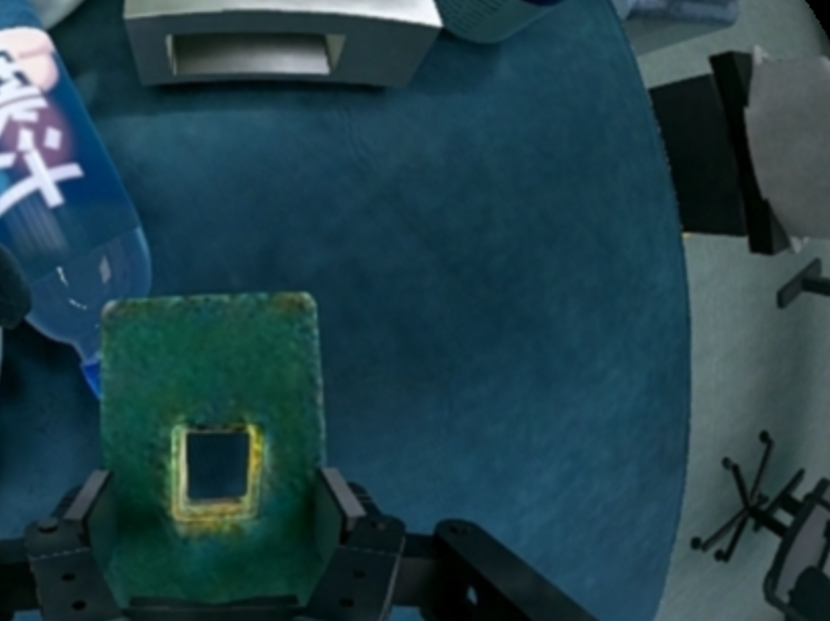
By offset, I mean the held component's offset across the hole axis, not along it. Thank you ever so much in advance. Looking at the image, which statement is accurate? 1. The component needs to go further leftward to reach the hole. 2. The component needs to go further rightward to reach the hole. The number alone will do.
2
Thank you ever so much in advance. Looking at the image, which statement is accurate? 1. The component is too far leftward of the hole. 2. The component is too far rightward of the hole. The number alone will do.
1
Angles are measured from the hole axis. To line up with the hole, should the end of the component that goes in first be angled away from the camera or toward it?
toward
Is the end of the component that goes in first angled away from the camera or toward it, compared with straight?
away
